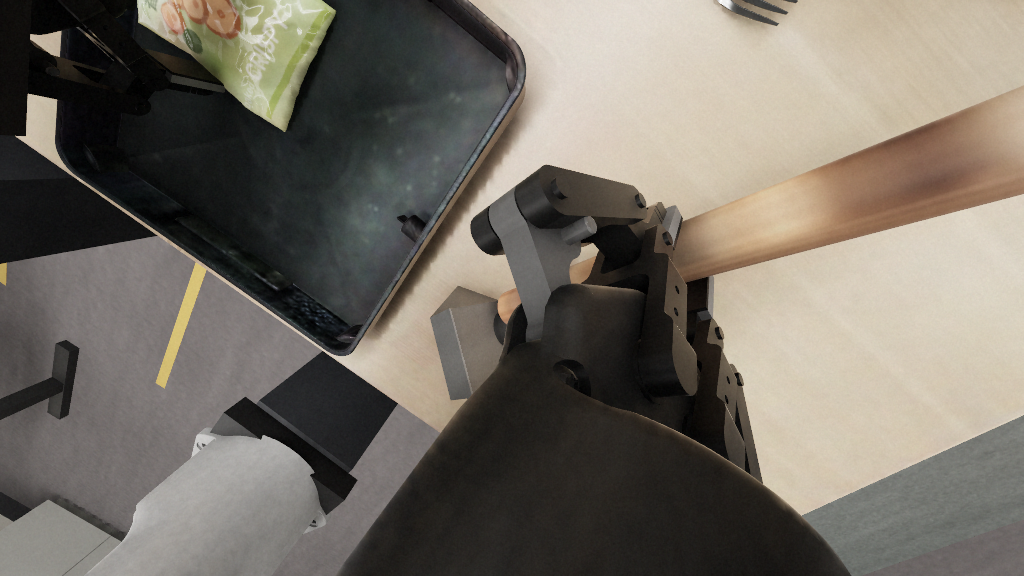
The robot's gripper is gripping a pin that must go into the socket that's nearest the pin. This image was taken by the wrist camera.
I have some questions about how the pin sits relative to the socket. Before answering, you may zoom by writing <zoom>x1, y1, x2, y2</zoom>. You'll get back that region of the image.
<zoom>450, 260, 580, 390</zoom>
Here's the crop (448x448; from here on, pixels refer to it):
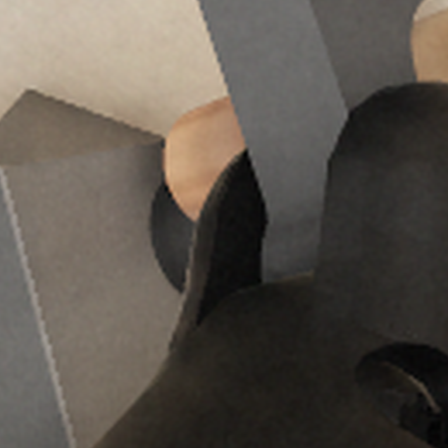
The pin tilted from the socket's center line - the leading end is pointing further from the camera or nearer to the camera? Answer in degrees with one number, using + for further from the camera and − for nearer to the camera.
3.7
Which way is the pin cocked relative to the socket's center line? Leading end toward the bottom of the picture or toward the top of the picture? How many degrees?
Up, 2.1 deg
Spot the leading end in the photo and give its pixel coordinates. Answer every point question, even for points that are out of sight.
[208, 170]
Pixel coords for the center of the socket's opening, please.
[204, 236]
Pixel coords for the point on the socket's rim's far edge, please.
[249, 218]
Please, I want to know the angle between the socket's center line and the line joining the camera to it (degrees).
44.6 deg
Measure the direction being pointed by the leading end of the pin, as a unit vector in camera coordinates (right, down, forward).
[-0.64, 0.26, 0.72]
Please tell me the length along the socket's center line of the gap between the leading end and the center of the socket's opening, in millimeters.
5.6 mm
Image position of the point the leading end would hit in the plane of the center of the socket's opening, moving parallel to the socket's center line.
[191, 176]
